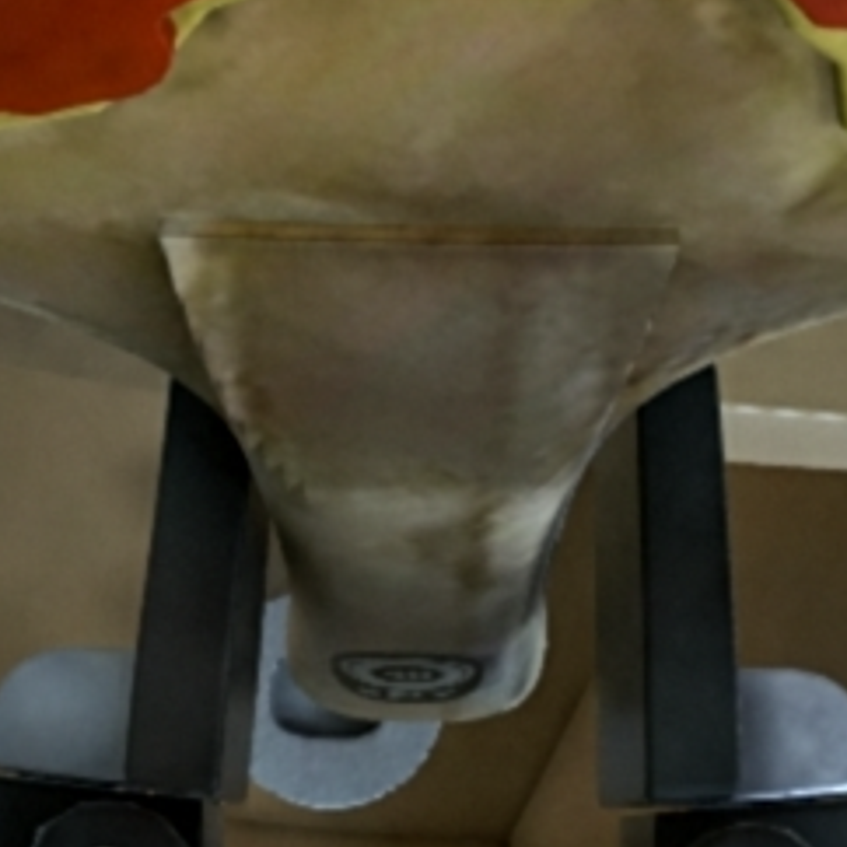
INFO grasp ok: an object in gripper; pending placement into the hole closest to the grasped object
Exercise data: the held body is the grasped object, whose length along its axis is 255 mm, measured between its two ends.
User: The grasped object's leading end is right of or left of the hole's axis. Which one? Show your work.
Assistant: Leading end at (415, 632), hole at (328, 696)
Gap along the axis ≈ 197.3 mm
Pushed straight in, it lands at (341, 688)
Its miss has a component of 12.7 px right
Scale that way ≈ 3.52 px/mm
Offset = 12.7 / 3.52 = 3.6 mm
Answer: Right
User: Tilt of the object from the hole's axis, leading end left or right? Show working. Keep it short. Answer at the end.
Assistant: Leading end at (415, 632)
50 mm back along its center line: (430, 506)
If it were straight, that would be at (476, 584)
The difference has a component of 43.5 px left
At about 11.0 px/mm, that's 43.5 / 11.0 = 4.0 mm
Its tail end leans asin(4.0 / 50) = 5° that way, so its leading end points right
Answer: Right
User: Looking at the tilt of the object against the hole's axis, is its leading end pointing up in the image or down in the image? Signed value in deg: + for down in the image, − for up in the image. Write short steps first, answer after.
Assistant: Leading end at (415, 632)
50 mm back along its center line: (430, 506)
If it were straight, that would be at (476, 584)
The difference has a component of 79.3 px up in the image
At about 10.73 px/mm, that's 79.3 / 10.73 = 7.4 mm
Its tail end leans asin(7.4 / 50) = 9° that way, so its leading end points down in the image
Answer: +9
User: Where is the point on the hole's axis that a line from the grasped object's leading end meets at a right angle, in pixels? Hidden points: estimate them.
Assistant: (387, 649)
